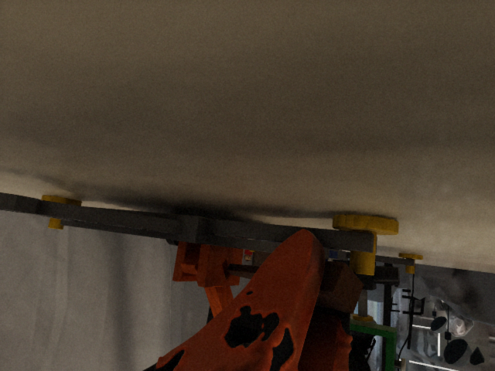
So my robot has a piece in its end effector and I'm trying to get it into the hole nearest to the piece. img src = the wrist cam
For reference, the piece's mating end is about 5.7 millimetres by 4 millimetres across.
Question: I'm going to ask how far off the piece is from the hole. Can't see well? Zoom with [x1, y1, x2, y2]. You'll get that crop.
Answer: [200, 210, 300, 310]
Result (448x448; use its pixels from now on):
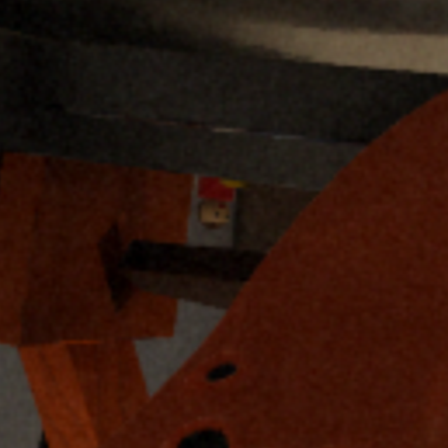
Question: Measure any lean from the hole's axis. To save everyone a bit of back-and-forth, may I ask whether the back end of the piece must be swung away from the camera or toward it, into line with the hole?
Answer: Away
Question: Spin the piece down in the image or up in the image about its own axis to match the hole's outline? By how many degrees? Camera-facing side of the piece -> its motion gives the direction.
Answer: Hard to tell from this view: probably between 25 deg up and 6 deg down. A closer look or another angle would help.
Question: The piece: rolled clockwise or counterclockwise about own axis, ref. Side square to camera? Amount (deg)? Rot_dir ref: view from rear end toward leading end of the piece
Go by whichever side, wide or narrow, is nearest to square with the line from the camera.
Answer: Hard to tell from this view: somewhere between 44 deg clockwise and 13 deg clockwise. I'd look again from closer, or from another side.
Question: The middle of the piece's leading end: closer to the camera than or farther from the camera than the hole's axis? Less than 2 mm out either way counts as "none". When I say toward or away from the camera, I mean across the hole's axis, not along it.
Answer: none
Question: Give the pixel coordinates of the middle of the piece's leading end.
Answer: (136, 264)
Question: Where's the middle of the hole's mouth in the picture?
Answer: (119, 264)
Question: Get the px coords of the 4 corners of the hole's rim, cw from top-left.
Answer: (121, 220), (138, 281), (117, 308), (99, 245)
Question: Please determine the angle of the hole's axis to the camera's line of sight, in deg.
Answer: 58
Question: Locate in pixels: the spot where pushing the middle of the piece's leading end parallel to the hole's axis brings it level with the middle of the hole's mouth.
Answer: (120, 262)
